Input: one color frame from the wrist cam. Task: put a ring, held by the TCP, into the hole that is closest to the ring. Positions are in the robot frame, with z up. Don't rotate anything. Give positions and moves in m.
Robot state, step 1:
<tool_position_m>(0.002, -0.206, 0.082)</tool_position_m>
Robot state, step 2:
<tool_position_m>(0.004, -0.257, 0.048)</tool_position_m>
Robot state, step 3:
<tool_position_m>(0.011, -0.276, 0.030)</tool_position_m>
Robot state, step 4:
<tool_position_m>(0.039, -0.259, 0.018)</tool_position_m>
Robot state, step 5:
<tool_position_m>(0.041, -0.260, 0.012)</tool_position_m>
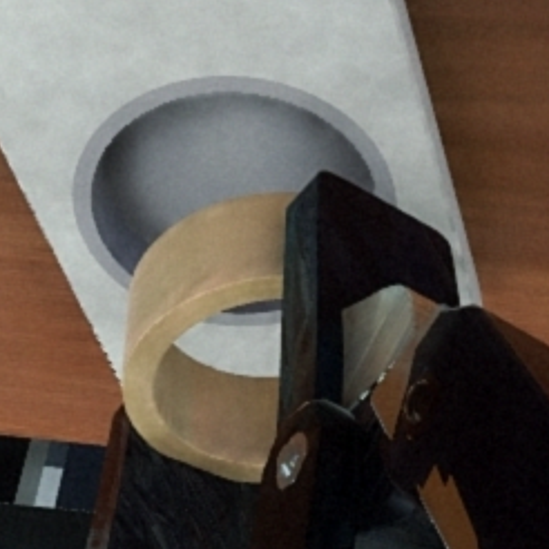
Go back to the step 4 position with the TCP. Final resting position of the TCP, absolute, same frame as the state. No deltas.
(0.039, -0.259, 0.018)
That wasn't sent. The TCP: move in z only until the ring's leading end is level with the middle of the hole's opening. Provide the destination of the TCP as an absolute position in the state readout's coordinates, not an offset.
(0.041, -0.260, -0.007)
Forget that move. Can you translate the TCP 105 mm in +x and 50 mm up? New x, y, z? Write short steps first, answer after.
Now at (0.041, -0.260, 0.012)
Move by (0.105, 0.000, 0.050)
x: 0.041 + 0.105 = 0.146
y: -0.260 + 0.000 = -0.260
z: 0.012 + 0.050 = 0.062
Answer: (0.146, -0.260, 0.062)
